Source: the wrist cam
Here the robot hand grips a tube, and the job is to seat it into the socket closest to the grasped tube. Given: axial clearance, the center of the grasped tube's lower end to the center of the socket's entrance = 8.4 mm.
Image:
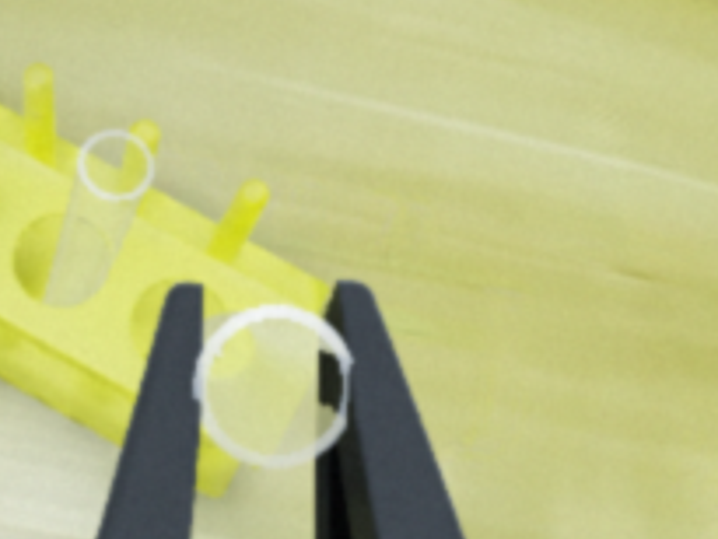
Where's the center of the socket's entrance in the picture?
[180, 326]
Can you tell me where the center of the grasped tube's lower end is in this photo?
[221, 346]
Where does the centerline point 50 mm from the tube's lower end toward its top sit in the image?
[231, 354]
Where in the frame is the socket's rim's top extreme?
[180, 278]
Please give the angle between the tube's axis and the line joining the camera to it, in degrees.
2.6 deg
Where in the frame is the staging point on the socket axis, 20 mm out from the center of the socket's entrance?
[192, 305]
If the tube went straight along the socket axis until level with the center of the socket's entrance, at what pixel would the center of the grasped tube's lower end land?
[215, 353]
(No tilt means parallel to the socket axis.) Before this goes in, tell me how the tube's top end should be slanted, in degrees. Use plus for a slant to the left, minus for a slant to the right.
-7.2°
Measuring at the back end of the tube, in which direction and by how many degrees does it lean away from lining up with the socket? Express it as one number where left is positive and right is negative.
+7.2°
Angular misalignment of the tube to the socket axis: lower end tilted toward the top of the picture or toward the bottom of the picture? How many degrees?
Up, 13.1 deg
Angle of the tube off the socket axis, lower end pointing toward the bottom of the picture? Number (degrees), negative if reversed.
-13.1
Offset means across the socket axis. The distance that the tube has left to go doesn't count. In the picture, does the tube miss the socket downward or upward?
It misses downward in the picture.
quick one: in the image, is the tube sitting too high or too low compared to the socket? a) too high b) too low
b
